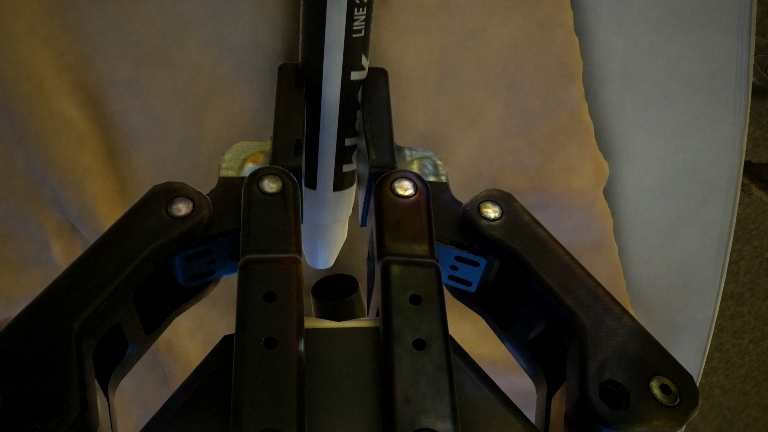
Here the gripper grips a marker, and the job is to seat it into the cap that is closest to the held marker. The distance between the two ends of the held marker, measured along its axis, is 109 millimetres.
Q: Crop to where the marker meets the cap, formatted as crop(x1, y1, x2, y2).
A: crop(190, 110, 450, 370)
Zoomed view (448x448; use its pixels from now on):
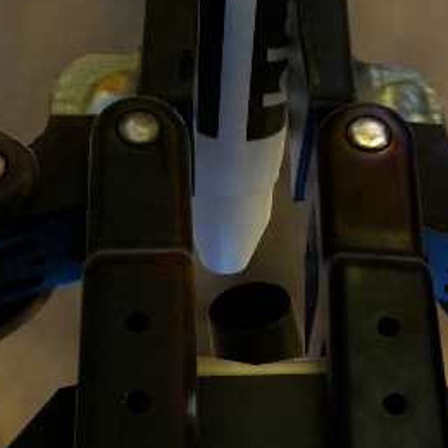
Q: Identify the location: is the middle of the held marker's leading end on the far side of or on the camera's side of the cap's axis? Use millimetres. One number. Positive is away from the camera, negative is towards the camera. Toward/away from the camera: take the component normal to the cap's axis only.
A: -5.5
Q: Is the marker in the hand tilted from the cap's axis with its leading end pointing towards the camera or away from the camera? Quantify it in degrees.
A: 3° away
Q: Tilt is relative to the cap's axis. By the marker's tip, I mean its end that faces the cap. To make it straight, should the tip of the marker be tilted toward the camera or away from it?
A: The tip should be tilted 3° toward the camera.
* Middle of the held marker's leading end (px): (224, 260)
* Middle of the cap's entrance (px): (249, 306)
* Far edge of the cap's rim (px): (245, 283)
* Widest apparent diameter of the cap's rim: 80 px
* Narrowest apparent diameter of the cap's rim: 47 px
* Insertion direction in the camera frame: [0.12, 0.85, 0.51]
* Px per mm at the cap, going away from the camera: 3.2
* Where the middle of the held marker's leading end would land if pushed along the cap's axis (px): (238, 327)
